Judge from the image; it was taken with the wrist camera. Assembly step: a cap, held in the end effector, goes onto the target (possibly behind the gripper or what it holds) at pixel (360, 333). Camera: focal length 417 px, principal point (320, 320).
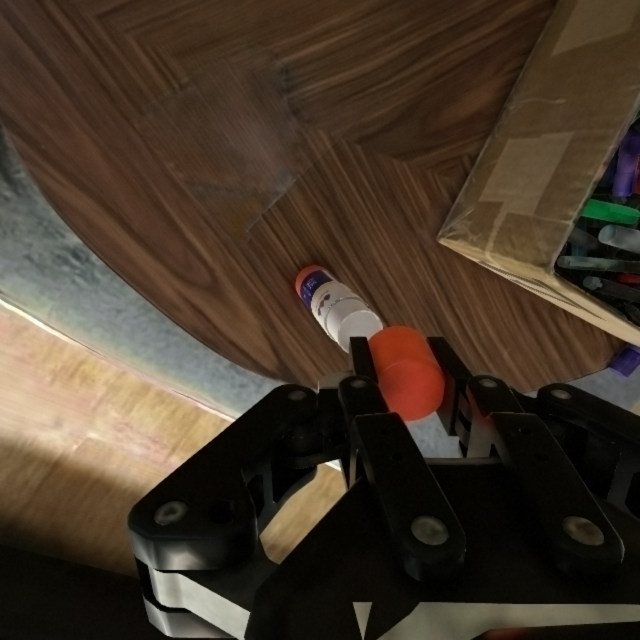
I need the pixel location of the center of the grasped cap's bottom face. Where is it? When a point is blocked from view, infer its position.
(395, 355)
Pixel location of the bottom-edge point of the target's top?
(359, 355)
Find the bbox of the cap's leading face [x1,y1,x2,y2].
[362, 325, 428, 383]
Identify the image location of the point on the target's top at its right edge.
(383, 331)
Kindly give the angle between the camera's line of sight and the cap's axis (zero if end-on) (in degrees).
32°
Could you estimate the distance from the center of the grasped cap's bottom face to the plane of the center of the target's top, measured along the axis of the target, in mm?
40 mm
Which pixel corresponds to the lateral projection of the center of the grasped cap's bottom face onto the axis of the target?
(394, 369)
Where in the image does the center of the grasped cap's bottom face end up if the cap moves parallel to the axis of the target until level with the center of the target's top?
(361, 322)
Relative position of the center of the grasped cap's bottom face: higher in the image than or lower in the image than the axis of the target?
higher
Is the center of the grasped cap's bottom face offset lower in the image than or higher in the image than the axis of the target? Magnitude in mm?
higher, 6 mm
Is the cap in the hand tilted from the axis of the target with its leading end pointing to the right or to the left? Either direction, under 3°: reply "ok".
right
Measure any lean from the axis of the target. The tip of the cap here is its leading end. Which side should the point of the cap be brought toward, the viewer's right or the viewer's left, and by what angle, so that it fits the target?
The viewer's left, 13°
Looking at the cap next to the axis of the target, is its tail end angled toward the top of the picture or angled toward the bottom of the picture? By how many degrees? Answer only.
down, 5°
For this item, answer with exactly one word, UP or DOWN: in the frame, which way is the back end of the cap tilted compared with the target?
DOWN
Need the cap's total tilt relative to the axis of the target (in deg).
14°
